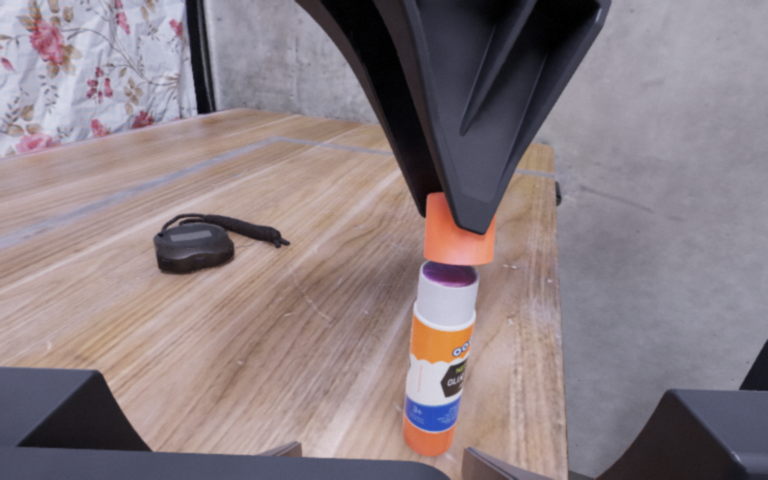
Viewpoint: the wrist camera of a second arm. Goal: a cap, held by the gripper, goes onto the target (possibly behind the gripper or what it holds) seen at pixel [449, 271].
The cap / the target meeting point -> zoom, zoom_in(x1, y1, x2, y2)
zoom_in(380, 210, 530, 360)
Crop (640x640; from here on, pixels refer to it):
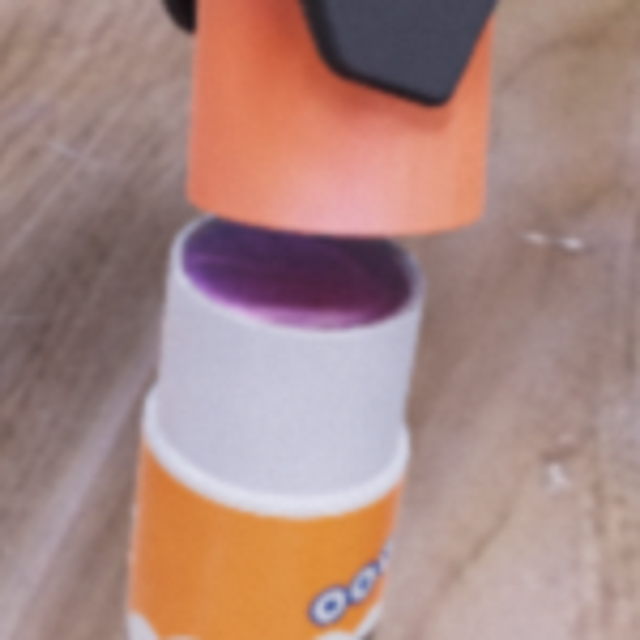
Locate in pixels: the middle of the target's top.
(297, 264)
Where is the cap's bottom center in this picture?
(332, 201)
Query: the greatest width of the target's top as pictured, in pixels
259
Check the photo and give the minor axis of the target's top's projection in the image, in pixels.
127
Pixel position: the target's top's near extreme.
(287, 331)
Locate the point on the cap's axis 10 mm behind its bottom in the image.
(338, 95)
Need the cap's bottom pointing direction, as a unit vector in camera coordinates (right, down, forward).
[-0.02, 0.98, 0.18]
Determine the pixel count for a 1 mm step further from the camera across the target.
5.1
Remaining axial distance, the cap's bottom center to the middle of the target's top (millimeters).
9 mm
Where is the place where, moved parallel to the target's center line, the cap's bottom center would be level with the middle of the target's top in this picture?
(320, 284)
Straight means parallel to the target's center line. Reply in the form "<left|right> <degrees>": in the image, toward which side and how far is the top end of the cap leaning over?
left 5
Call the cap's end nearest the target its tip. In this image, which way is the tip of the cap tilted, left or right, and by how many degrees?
Right, 5 degrees
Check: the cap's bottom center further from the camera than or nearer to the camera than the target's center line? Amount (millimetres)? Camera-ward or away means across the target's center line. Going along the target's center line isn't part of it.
3 mm nearer
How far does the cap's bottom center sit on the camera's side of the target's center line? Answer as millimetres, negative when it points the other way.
3
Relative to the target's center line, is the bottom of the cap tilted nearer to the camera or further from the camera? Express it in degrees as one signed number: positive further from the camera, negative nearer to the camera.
-15
